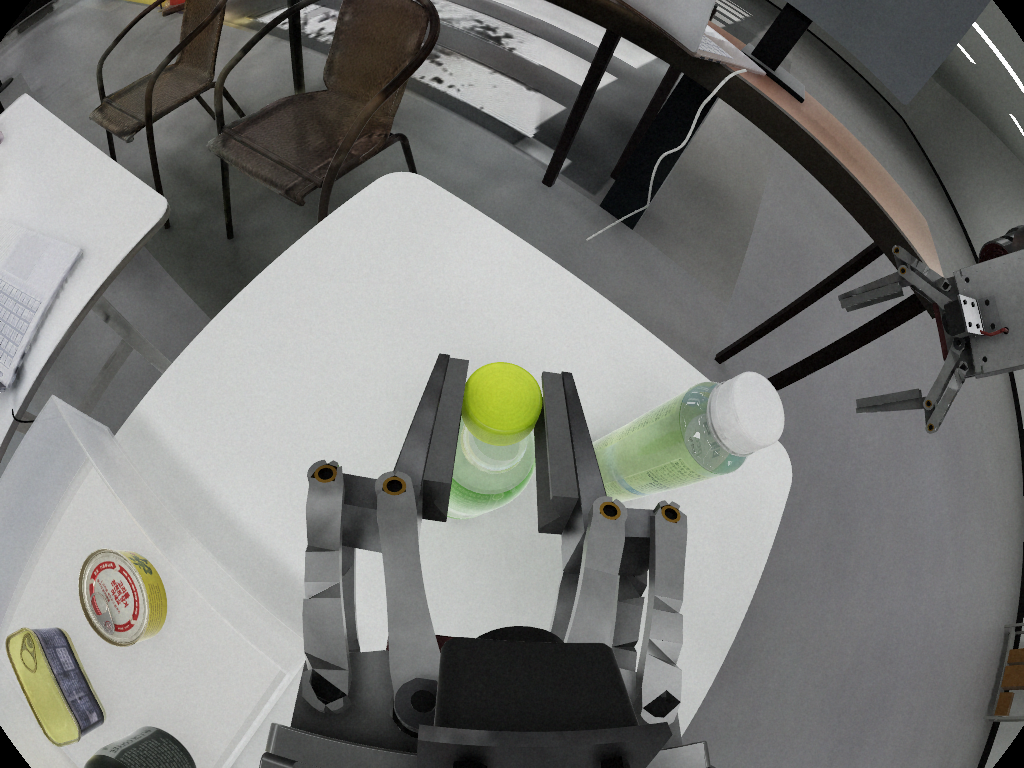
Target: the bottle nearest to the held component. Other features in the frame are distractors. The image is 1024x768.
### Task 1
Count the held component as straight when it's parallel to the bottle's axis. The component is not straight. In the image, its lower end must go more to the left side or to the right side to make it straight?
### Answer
left
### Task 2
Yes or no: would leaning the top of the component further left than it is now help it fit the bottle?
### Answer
no
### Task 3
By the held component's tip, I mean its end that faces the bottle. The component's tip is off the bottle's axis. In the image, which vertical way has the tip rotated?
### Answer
Down
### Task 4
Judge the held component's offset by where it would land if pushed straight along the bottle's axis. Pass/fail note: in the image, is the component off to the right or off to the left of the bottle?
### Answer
Off to the left
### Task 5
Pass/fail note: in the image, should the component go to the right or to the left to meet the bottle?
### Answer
To the right
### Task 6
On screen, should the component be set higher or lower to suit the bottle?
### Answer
lower
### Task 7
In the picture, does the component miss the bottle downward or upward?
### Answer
It misses upward in the picture.
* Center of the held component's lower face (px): (499, 409)
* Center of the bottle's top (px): (501, 432)
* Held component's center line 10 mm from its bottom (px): (502, 398)
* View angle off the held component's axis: 24 degrees
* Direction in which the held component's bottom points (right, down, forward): [-0.14, 0.45, 0.88]
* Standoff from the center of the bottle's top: 0.0211 m
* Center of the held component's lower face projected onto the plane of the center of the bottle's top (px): (489, 423)
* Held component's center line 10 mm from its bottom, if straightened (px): (505, 401)
